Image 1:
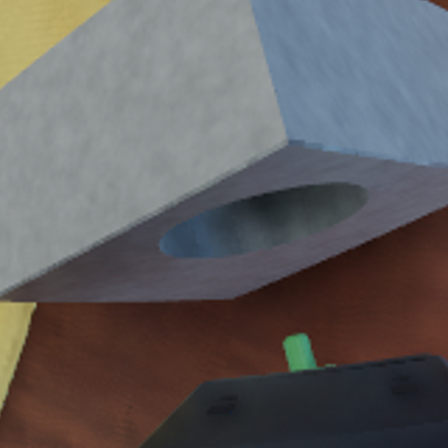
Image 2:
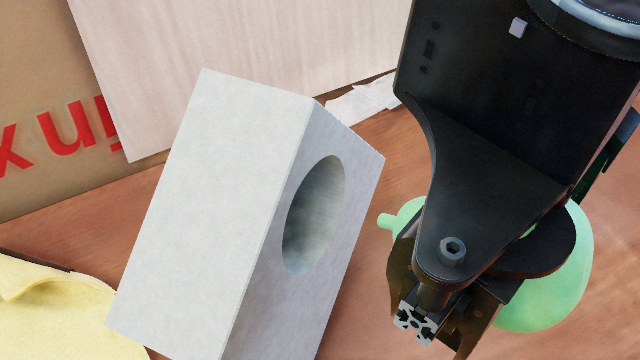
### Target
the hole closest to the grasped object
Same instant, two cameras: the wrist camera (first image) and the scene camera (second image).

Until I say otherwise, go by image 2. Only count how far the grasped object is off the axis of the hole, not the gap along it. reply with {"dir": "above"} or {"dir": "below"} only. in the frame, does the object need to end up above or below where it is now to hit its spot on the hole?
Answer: {"dir": "below"}
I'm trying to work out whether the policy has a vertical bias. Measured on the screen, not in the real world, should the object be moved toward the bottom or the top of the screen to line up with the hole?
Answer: Bottom
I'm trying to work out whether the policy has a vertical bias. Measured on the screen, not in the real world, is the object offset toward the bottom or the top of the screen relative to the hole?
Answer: Top
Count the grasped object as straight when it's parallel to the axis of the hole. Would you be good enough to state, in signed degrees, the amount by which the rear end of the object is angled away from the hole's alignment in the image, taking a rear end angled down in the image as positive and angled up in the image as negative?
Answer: -3.7°
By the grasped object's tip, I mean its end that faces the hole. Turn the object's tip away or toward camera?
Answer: toward
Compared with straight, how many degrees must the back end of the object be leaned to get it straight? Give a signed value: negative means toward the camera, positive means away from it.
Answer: +4.8°
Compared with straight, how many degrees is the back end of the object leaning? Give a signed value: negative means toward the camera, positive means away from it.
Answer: -4.8°
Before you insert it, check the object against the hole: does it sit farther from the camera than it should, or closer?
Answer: Closer
